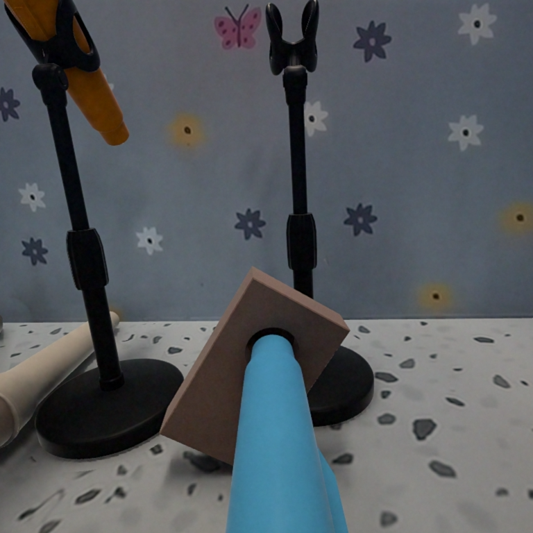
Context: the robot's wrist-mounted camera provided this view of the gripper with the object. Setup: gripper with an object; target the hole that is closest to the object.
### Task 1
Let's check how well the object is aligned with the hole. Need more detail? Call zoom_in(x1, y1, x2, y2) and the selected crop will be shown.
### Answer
zoom_in(150, 260, 410, 520)
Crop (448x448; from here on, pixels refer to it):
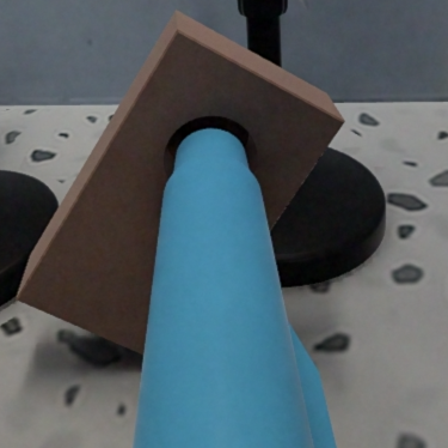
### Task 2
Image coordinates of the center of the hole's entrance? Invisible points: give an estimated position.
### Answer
[210, 159]
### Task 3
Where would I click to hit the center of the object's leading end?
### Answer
[210, 156]
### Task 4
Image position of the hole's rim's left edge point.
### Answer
[164, 167]
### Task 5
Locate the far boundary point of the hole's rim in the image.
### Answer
[217, 200]
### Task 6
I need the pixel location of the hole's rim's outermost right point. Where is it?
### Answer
[257, 152]
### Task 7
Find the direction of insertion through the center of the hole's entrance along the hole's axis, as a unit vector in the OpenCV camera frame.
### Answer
[-0.06, -0.25, 0.97]
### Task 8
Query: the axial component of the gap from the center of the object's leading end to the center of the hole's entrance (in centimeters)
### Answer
0.12
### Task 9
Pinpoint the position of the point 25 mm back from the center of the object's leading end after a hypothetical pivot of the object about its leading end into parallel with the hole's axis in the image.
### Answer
[217, 198]
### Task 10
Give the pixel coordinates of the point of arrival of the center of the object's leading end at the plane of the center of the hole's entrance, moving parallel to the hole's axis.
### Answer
[210, 154]
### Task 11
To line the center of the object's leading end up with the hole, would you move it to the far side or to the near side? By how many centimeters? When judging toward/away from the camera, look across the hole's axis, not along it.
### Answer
0.17 cm to the far side
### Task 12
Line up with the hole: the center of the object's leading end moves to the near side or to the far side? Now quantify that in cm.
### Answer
0.17 cm to the far side
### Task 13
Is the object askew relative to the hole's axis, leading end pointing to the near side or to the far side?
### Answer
Near side
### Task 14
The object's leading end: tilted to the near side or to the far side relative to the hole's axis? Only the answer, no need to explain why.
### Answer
Near side
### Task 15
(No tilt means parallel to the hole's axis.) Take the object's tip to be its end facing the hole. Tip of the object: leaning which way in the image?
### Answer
Right
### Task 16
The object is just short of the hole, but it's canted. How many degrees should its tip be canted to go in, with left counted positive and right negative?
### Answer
+4°
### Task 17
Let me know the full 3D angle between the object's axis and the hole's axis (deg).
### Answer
6
